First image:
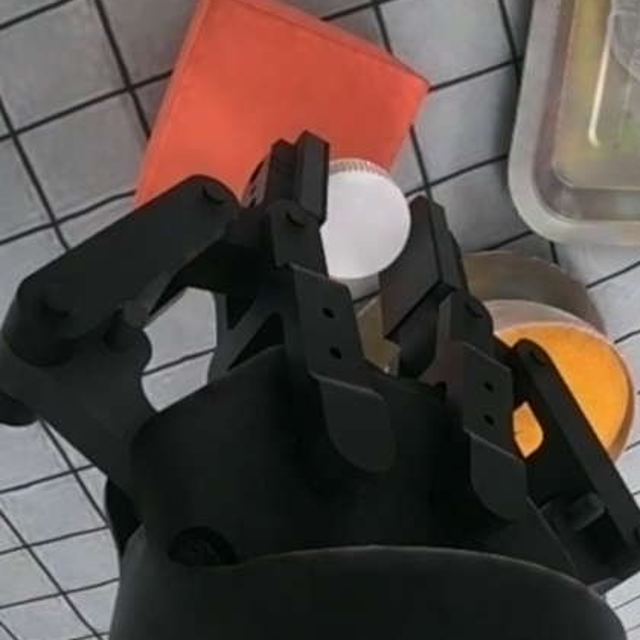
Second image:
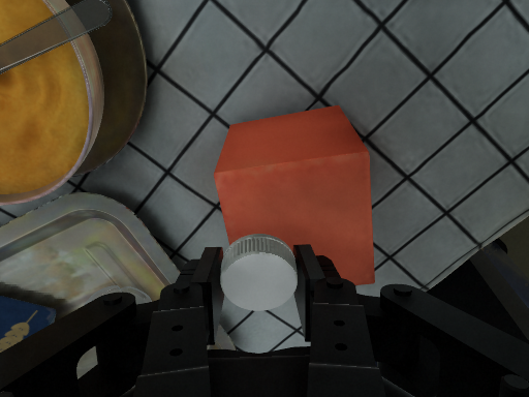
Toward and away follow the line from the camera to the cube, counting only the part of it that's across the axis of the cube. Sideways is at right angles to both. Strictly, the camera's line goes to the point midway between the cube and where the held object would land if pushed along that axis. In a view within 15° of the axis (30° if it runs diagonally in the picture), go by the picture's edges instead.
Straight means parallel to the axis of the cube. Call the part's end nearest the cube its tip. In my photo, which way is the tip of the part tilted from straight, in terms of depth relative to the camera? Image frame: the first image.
Away from the camera
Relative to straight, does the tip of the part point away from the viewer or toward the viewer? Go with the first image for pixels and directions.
away
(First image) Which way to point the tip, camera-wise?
Toward the camera.
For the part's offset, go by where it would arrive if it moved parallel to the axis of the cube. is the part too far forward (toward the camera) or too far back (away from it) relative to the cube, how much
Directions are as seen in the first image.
too far back, 15 mm
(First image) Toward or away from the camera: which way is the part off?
Away from the camera
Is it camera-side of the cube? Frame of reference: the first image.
No.
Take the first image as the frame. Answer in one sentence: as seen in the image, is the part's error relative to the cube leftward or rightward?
Its error is rightward.
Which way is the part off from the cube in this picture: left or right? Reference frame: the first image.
right
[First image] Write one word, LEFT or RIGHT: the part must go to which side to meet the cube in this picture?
LEFT
